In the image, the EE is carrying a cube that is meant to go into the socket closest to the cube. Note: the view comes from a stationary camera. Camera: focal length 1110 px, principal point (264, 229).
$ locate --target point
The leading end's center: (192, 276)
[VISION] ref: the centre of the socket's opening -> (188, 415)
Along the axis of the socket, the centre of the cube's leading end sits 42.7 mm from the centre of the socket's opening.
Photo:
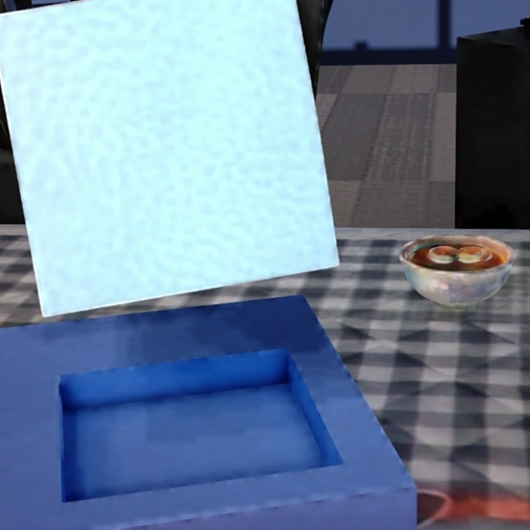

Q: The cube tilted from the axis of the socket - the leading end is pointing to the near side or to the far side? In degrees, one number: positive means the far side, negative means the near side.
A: -15

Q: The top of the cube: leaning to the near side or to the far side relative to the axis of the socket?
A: far side

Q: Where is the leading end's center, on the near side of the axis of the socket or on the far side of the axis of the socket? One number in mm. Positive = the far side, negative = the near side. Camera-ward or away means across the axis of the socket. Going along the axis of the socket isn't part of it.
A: -15

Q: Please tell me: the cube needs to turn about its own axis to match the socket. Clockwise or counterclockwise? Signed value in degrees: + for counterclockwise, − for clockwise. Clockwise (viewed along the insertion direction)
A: 5

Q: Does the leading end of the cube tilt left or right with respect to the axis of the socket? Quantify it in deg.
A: right, 6 degrees

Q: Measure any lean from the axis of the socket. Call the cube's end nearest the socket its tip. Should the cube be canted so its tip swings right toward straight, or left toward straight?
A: Left
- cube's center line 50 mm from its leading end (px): (153, 52)
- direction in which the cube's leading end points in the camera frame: [0.16, 0.98, 0.07]
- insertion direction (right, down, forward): [0.04, 0.95, 0.32]
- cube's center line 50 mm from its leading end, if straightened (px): (176, 52)
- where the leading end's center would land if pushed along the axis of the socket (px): (204, 445)
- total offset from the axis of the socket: 16 mm
